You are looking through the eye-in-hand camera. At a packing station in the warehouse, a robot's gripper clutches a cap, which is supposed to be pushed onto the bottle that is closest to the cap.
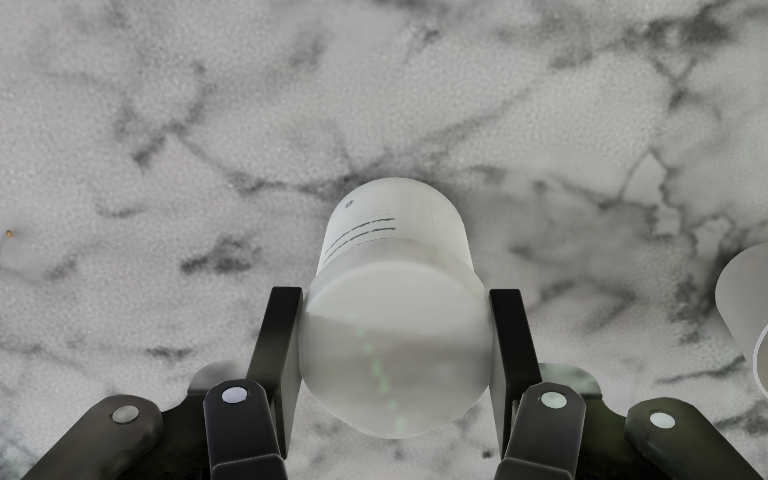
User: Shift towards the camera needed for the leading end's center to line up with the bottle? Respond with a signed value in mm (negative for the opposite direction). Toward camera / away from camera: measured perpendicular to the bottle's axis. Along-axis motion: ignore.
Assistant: -19.3

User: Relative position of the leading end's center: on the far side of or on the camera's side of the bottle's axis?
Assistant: camera's side

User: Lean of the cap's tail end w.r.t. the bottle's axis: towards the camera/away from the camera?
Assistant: away

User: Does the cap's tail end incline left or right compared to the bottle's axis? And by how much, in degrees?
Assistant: left, 0.1°

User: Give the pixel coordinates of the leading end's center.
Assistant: (396, 324)

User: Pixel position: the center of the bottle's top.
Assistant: (393, 374)

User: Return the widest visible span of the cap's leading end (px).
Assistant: 191 px

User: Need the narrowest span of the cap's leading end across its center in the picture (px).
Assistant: 167 px

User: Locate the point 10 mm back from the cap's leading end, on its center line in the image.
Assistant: (396, 345)

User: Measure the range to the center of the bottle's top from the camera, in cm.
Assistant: 21.1 cm

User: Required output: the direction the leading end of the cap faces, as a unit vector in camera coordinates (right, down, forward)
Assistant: [0.03, -0.39, 0.92]

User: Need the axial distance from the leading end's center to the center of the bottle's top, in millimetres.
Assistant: 8.3 mm

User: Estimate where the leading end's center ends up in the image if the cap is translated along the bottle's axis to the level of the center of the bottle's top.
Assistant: (397, 309)

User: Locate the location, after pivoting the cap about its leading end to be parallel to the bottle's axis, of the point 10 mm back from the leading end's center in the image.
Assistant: (396, 344)

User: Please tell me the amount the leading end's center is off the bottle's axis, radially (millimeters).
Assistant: 19.3 mm
